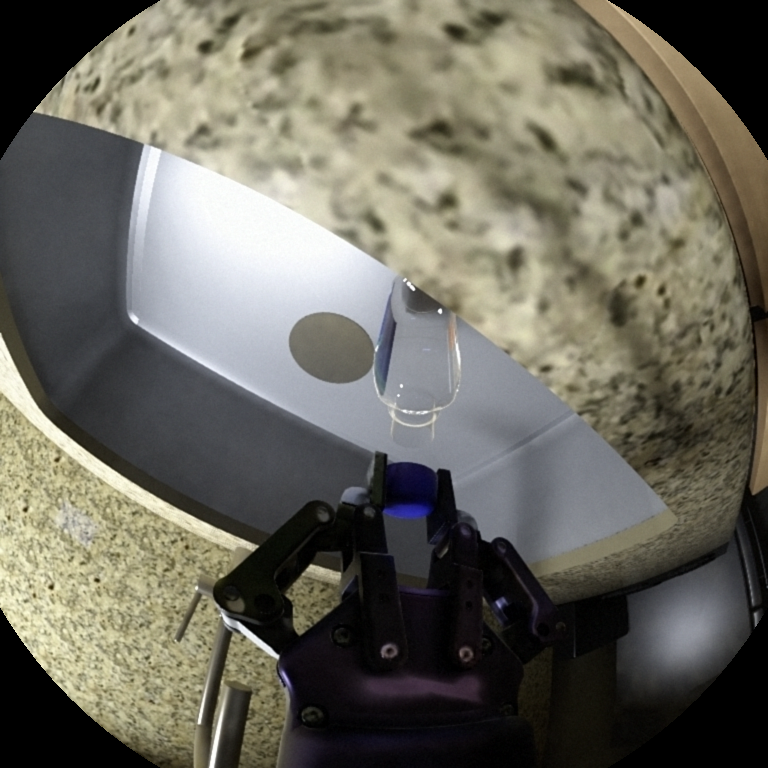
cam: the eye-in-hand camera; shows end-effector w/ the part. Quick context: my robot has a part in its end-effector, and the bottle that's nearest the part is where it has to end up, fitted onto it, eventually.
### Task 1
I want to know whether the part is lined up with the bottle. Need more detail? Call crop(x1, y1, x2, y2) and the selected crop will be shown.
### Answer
crop(290, 330, 510, 550)
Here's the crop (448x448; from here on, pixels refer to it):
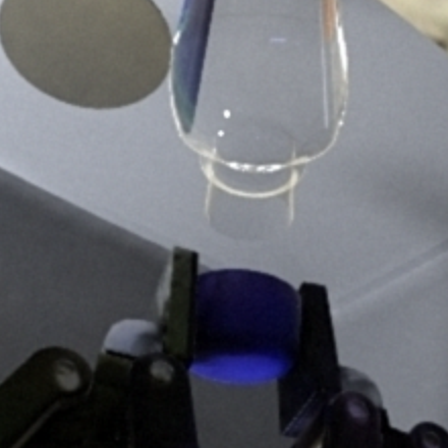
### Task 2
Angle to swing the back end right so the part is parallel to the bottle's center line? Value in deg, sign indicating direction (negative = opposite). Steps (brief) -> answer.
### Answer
Leading end at (241, 298)
10 mm back along its center line: (237, 332)
If it were straight, that would be at (238, 332)
The difference has a component of 0.3 px left
At about 4.0 px/mm, that's 0.3 / 4.0 = 0.1 mm
Its back end leans asin(0.1 / 10) = 1° that way, so its leading end points right
Final answer: +1
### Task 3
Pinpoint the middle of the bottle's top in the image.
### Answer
(252, 168)
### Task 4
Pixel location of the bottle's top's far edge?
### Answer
(250, 198)
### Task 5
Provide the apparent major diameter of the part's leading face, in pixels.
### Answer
119 px
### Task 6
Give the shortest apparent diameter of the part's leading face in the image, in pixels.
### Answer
56 px
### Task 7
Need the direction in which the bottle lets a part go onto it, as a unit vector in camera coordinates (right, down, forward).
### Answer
[0.13, -0.69, 0.71]
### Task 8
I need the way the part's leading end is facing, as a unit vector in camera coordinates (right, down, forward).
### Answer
[0.13, -0.69, 0.71]
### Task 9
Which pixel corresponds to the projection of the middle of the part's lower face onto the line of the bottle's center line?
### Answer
(240, 302)
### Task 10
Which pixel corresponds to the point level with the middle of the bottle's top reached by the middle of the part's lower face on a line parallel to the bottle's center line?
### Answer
(253, 162)
